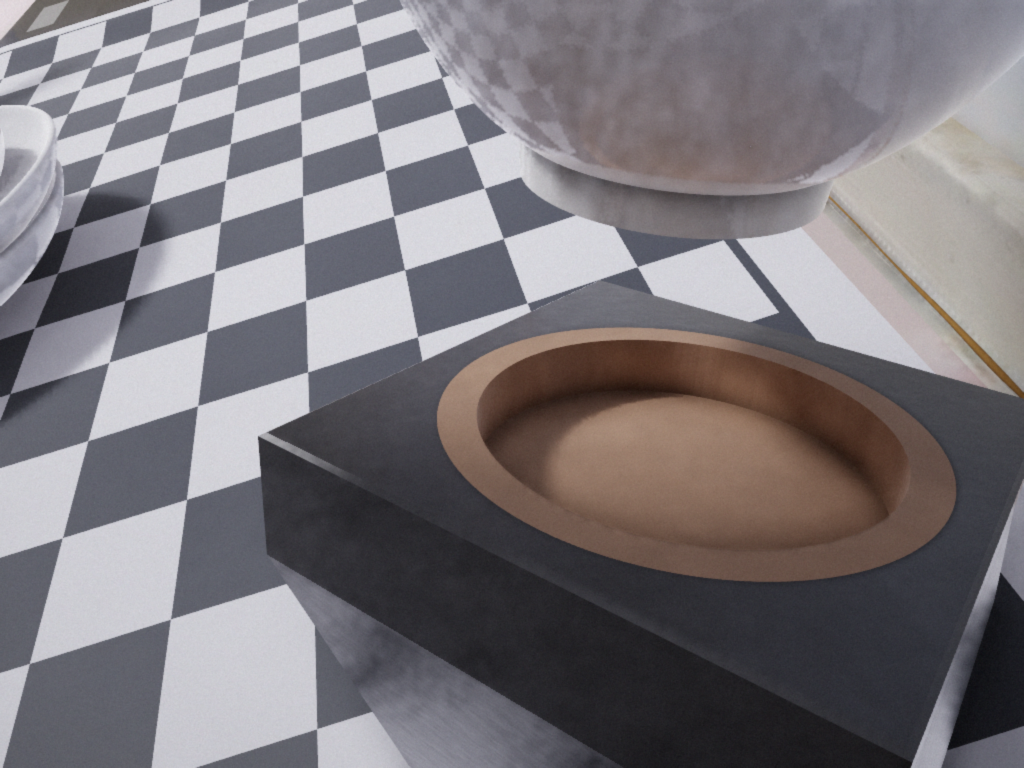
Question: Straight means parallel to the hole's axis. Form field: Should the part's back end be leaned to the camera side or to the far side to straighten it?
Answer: The back end should be leaned 7° to the far side.
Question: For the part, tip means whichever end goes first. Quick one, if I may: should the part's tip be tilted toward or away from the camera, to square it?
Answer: Toward
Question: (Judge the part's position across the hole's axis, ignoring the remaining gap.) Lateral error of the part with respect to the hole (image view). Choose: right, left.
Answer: Left
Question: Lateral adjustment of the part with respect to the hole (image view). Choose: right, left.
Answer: Right
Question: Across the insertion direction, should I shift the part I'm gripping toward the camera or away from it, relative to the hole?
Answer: I should shift it toward the camera.
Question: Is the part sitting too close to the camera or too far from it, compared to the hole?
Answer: Too far
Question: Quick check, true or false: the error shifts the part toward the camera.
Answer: False
